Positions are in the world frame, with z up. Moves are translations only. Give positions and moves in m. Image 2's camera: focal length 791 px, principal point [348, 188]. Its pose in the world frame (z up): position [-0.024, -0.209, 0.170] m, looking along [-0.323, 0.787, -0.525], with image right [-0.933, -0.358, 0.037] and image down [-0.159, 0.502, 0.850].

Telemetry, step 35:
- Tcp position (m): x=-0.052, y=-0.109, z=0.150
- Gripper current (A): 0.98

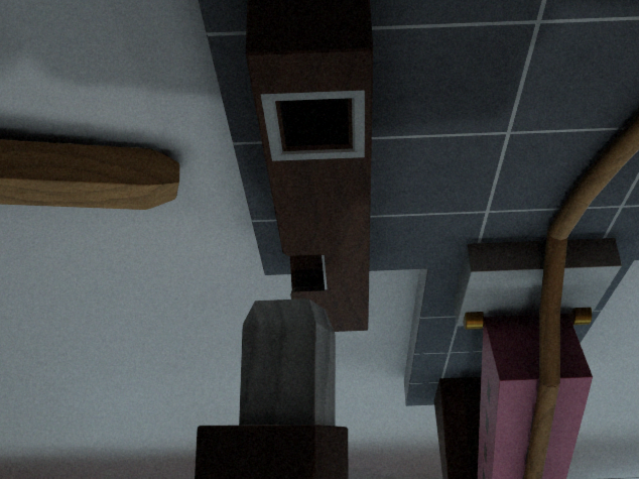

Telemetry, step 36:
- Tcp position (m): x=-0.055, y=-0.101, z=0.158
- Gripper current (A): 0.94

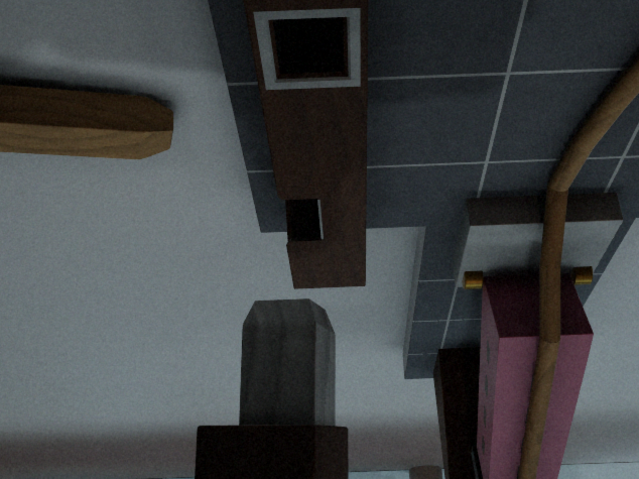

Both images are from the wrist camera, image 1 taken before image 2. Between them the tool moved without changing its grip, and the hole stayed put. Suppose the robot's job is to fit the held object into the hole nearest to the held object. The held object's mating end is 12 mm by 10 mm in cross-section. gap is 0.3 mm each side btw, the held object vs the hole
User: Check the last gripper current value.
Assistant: 0.94 A

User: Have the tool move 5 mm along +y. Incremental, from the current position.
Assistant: x=0.000, y=0.005, z=0.000
